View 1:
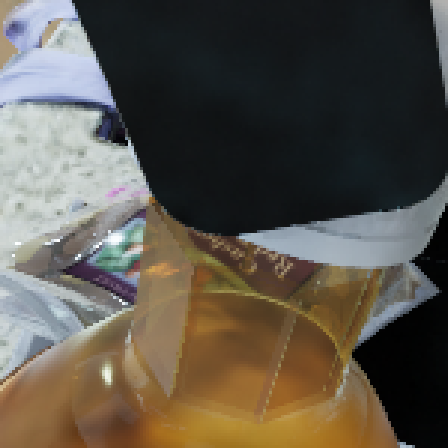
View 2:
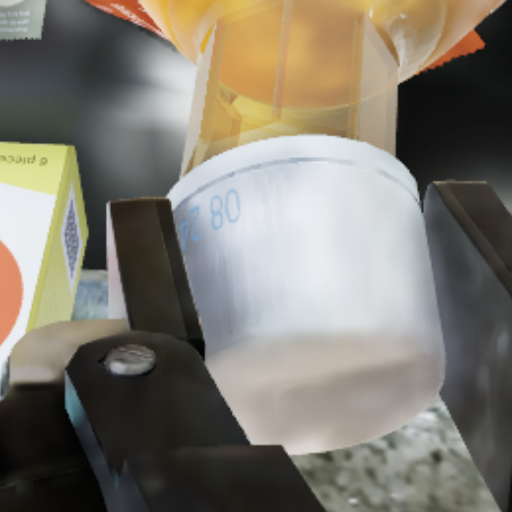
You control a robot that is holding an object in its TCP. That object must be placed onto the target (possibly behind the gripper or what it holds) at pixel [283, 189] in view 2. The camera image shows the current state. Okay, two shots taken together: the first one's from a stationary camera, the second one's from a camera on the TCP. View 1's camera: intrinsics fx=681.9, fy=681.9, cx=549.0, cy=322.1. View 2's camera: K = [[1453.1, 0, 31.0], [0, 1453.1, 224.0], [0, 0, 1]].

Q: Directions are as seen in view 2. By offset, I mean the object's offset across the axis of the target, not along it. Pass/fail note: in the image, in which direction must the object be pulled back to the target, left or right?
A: Left
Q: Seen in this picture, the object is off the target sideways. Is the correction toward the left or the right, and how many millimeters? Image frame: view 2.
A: Toward the left, 0.6 mm
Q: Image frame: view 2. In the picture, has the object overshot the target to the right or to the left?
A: It has overshot to the right.
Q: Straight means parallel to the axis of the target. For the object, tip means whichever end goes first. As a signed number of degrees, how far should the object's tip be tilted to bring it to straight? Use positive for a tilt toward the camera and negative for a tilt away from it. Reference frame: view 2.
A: -4°
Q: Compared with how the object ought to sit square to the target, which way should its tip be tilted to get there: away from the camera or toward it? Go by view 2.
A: Away from the camera
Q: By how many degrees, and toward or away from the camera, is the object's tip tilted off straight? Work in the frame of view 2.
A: 4 degrees, toward the camera.
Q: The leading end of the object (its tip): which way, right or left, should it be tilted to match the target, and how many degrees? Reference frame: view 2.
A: Right, 10°
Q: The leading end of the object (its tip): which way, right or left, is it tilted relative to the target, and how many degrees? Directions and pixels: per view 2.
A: Left, 10°
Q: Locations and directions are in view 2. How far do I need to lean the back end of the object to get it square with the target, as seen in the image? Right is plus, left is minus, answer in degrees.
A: -10°
